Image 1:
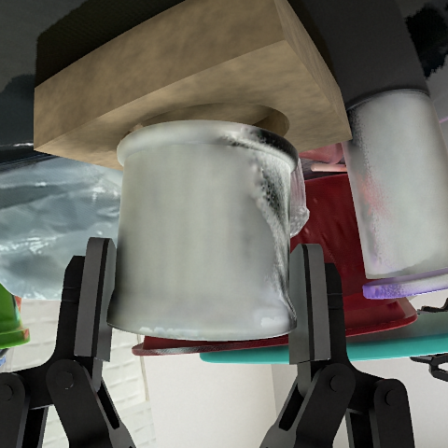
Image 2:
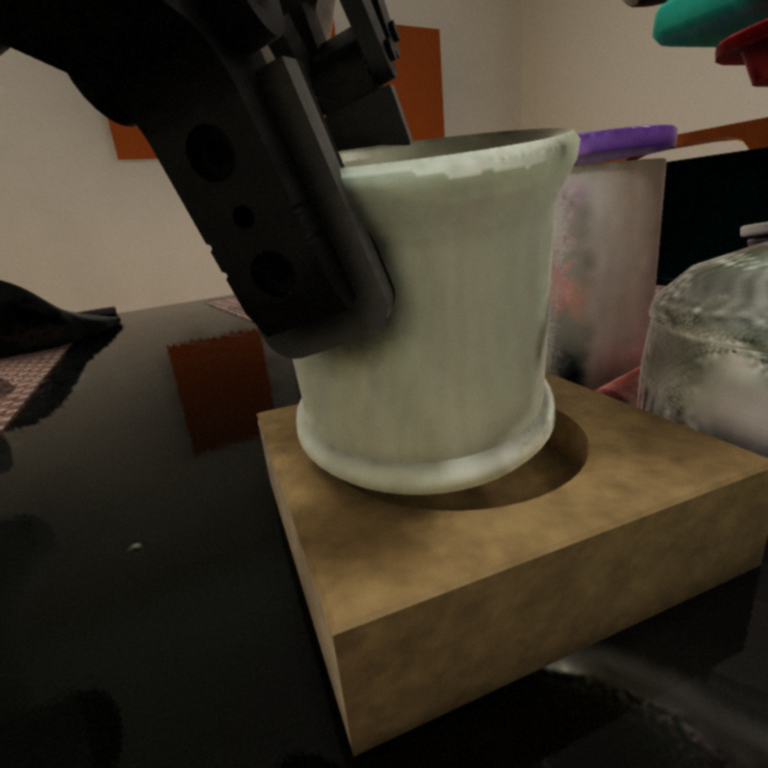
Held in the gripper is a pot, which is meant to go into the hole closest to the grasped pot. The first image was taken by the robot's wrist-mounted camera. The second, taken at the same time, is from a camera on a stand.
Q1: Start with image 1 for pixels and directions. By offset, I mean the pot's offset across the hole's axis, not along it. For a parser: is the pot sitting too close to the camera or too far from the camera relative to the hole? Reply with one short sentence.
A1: It is too close to the camera.
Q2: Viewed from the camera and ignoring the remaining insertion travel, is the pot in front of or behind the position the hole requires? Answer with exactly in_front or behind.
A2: in_front
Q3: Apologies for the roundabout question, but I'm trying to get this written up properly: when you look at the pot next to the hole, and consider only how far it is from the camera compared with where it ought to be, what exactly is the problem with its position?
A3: It's too close to the camera
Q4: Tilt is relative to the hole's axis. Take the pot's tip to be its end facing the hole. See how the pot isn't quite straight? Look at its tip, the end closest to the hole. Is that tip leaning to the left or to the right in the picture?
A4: Right
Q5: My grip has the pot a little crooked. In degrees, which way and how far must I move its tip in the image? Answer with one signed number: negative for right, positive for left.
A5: 10°
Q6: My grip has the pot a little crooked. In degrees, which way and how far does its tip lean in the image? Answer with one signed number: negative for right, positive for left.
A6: -10°
